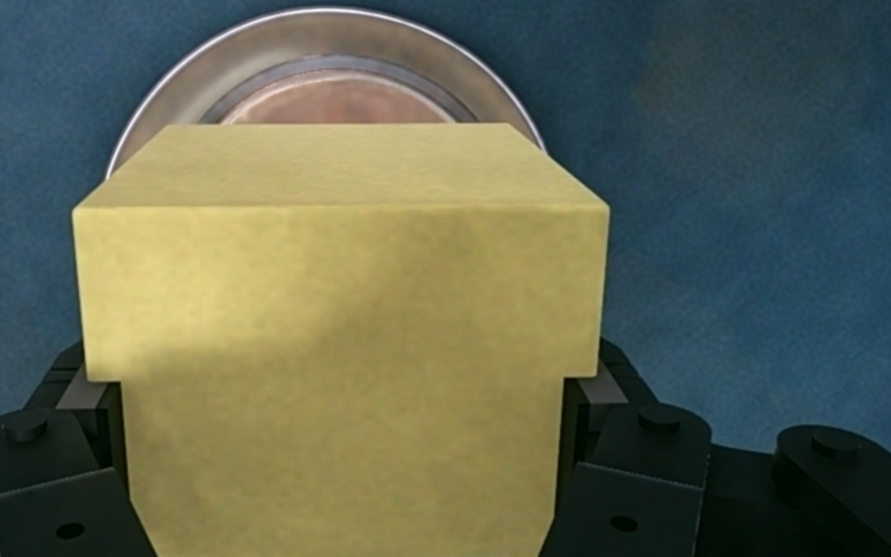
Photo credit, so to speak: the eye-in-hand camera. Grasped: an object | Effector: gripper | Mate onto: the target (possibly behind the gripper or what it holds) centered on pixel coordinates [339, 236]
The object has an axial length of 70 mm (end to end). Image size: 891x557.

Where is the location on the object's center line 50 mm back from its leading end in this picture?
(342, 390)

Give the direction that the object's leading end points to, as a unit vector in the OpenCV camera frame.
[-0.02, -0.29, 0.96]

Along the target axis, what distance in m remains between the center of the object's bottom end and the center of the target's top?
Hard to tell when looking along the axis: probably 0.0090 to 0.0310 m. A side view would help.

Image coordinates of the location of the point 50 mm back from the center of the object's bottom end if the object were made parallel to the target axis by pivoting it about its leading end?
(337, 316)

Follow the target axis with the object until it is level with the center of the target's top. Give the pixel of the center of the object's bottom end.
(339, 283)

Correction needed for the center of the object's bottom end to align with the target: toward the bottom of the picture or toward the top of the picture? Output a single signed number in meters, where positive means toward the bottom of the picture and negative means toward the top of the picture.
-0.0107

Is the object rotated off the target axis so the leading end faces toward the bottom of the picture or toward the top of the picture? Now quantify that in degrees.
Up, 14°

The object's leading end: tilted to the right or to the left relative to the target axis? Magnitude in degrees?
Left, 1°

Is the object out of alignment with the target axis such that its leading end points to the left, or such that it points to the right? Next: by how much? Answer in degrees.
Left, 1°

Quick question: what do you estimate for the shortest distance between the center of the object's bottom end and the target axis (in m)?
0.0107 m
